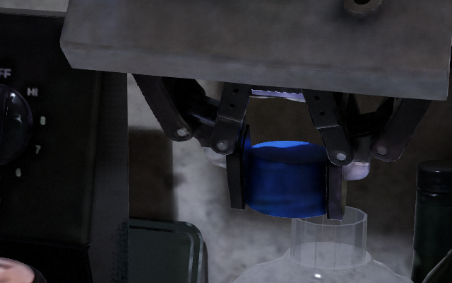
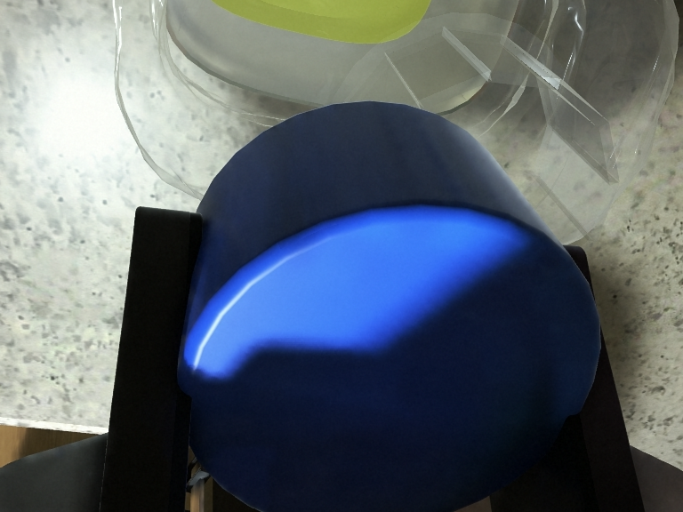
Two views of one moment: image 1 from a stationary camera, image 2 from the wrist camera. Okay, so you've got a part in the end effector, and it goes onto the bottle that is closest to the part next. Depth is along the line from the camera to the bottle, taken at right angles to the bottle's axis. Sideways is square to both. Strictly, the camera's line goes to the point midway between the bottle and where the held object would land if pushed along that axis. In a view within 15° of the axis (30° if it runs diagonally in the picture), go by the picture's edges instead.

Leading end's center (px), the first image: [290, 205]
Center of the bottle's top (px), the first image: [329, 214]
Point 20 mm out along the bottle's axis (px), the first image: [331, 174]
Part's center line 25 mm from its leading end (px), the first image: [292, 154]
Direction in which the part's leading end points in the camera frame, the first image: [-0.03, 0.97, 0.26]
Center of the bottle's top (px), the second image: [489, 203]
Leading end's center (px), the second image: [355, 255]
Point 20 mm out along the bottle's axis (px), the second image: [545, 285]
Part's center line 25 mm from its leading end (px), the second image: [397, 390]
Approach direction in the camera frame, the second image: [-0.13, -0.52, 0.84]
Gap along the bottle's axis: 5.3 mm
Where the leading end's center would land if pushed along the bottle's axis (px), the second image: [349, 234]
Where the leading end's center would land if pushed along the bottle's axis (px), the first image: [289, 216]

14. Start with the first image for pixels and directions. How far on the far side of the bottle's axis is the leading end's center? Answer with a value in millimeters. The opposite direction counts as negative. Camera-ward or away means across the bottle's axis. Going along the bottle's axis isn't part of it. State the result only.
-4.5

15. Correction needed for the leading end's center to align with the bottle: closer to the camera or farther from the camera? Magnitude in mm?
Farther, 4.5 mm

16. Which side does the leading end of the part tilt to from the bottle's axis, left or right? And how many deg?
Left, 1.0°

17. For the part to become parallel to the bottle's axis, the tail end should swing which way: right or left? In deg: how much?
Left, 1.0°

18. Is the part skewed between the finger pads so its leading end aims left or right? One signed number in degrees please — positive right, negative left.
0.2

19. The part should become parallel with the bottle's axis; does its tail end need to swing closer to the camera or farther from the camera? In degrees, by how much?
Farther, 1.0°

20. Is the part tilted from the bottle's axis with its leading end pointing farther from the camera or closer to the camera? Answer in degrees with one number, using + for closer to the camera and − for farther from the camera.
-1.0
